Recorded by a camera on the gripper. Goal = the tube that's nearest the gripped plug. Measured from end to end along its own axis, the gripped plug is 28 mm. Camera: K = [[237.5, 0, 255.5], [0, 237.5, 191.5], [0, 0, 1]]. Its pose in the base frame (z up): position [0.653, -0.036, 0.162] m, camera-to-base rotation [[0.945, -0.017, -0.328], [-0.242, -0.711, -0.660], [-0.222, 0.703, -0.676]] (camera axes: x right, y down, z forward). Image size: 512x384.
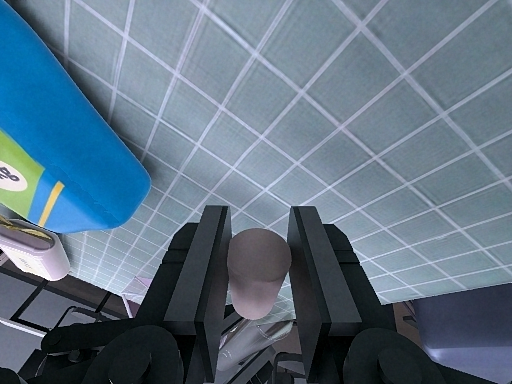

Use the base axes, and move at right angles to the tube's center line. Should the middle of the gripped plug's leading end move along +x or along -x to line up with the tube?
+x

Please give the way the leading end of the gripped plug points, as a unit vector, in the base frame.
[-0.29, -0.95, 0.15]

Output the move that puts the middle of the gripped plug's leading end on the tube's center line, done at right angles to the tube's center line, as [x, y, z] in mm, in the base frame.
[13.0, -6.8, -4.3]

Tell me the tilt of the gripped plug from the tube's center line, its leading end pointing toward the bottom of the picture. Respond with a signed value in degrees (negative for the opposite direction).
+11

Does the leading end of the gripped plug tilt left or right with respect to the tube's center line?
Right

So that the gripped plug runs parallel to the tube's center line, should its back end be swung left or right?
Right
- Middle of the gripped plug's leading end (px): (252, 298)
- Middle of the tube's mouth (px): (273, 315)
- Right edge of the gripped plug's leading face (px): (273, 298)
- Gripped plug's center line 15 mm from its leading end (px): (255, 275)
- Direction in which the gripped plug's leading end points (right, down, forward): [-0.08, 0.78, 0.62]
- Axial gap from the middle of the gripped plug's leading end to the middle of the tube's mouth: 25 mm
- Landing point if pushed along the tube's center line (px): (240, 315)
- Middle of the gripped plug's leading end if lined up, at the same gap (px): (292, 298)
